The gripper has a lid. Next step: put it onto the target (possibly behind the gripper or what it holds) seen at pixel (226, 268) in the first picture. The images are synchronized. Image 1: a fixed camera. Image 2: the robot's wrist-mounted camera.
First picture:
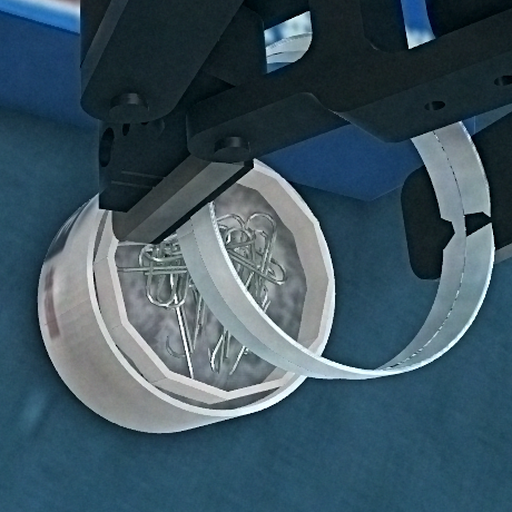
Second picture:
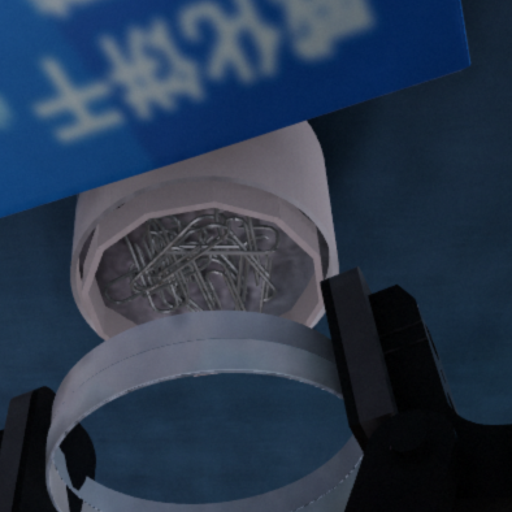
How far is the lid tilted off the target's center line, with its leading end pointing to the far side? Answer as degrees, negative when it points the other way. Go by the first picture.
-2

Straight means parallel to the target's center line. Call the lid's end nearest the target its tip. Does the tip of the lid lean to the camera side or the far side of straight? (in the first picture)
It leans to the camera side, by 2°.

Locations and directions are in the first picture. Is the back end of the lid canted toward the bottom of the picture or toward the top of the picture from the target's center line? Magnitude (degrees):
3 degrees down

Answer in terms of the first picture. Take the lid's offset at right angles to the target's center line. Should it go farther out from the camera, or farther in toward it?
Farther in toward the camera, 2 mm.

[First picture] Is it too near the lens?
No

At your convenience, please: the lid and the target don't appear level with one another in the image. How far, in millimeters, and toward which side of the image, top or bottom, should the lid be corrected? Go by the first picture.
Toward the bottom, 2 mm
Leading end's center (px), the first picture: (316, 213)
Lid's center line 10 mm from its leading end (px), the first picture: (348, 199)
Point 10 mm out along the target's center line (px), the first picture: (248, 257)
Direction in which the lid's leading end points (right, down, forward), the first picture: [-0.47, 0.33, 0.82]
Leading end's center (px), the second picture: (207, 419)
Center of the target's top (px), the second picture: (203, 297)
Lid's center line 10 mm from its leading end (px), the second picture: (211, 463)
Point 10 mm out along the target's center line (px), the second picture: (204, 333)
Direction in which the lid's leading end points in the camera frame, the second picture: [-0.03, -0.77, 0.63]
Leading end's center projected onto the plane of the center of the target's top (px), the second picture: (203, 287)
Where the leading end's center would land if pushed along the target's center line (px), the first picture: (231, 256)

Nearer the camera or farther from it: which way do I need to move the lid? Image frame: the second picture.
Farther from it.

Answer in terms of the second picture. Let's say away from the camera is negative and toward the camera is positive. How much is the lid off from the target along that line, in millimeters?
+3 mm
